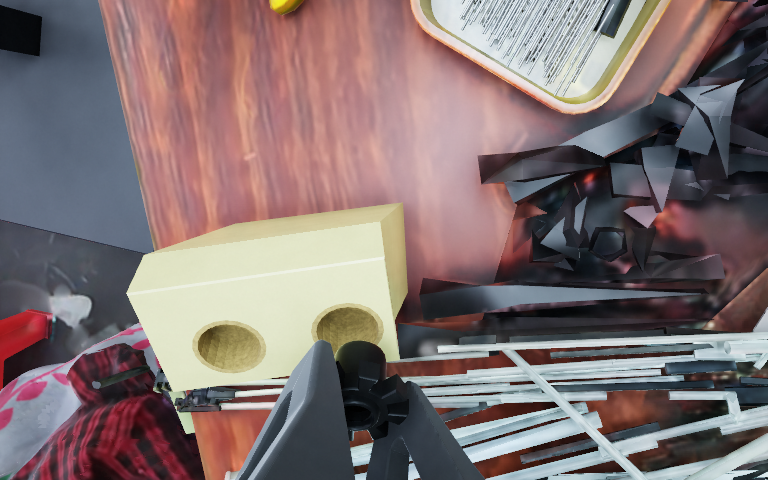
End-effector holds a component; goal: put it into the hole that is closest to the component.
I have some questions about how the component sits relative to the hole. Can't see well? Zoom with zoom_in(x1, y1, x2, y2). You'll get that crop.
zoom_in(280, 250, 470, 440)
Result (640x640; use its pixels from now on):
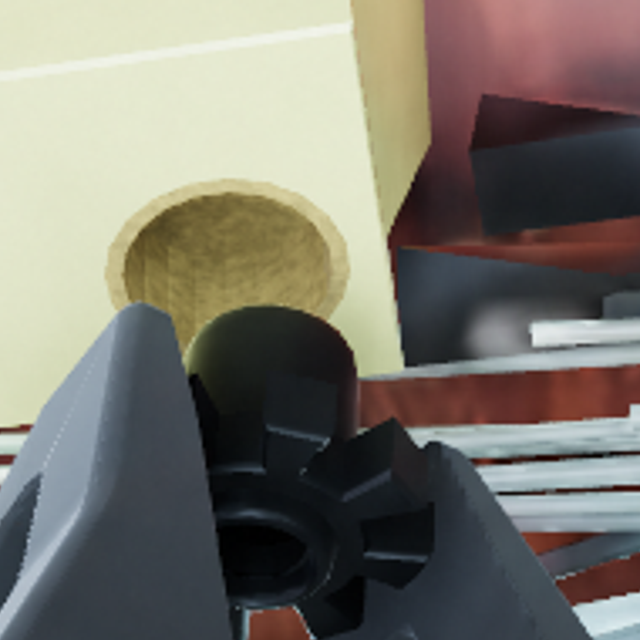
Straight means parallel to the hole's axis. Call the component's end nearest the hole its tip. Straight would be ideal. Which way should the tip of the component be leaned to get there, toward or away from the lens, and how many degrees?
Away from the lens, 3°
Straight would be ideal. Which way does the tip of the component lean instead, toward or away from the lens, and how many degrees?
Toward the lens, 3°
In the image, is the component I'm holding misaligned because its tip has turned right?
Yes
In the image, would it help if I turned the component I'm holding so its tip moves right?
No
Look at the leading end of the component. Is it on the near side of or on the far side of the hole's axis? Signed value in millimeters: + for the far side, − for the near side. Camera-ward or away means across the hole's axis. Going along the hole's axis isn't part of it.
-2
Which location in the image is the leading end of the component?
(272, 356)
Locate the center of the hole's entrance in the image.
(228, 273)
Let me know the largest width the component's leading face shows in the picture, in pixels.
171
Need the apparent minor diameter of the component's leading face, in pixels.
116
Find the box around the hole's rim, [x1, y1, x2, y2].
[123, 192, 332, 348]
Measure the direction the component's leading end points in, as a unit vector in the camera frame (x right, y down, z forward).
[0.05, -0.60, 0.80]
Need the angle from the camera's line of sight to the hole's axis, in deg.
42
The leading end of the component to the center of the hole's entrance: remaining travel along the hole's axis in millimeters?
13 mm
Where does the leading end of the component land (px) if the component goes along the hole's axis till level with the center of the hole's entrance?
(266, 251)
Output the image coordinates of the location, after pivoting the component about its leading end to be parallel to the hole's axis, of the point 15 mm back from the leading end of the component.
(280, 501)
